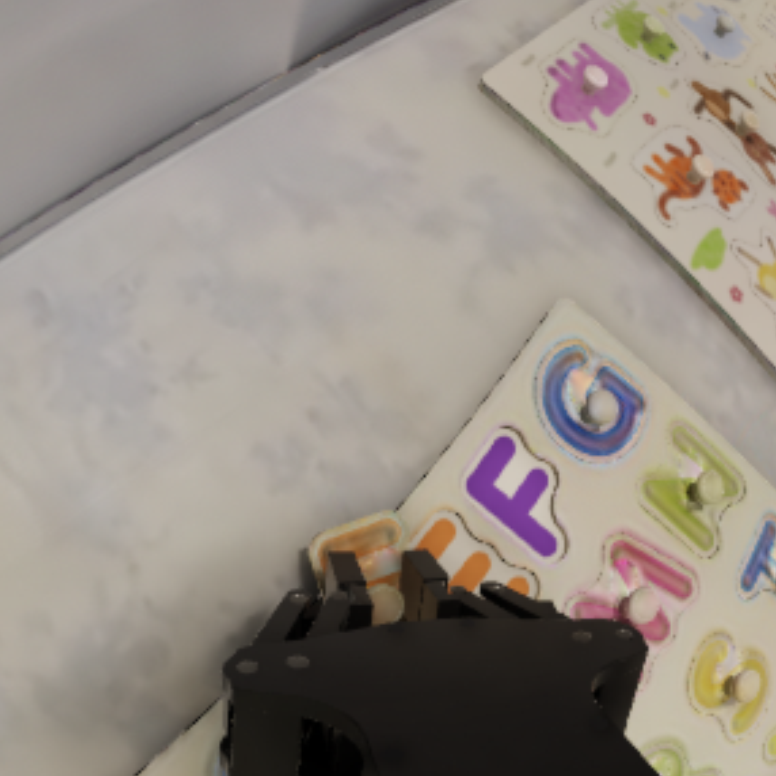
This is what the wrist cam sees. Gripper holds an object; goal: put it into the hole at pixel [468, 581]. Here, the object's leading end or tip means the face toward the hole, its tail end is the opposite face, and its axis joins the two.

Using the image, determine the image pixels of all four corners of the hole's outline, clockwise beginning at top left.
(441, 498), (548, 582), (494, 662), (381, 577)

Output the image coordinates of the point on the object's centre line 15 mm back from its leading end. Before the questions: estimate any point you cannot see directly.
(389, 595)

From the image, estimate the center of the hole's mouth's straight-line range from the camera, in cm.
22.4 cm

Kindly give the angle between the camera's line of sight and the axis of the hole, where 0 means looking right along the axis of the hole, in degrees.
21°

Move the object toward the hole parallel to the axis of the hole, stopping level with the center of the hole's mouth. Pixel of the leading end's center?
(371, 592)

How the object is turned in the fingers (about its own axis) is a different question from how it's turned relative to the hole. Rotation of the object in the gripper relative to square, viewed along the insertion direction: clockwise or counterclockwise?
Counterclockwise

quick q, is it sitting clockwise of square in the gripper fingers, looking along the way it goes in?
no

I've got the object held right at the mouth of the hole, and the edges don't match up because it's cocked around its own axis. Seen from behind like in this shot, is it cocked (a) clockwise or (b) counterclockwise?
a

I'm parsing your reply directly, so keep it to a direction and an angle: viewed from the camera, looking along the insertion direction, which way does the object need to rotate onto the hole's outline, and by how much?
counterclockwise 30°

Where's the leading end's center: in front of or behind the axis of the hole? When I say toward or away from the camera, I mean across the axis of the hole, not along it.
in front

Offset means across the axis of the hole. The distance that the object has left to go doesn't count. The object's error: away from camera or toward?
Toward the camera.
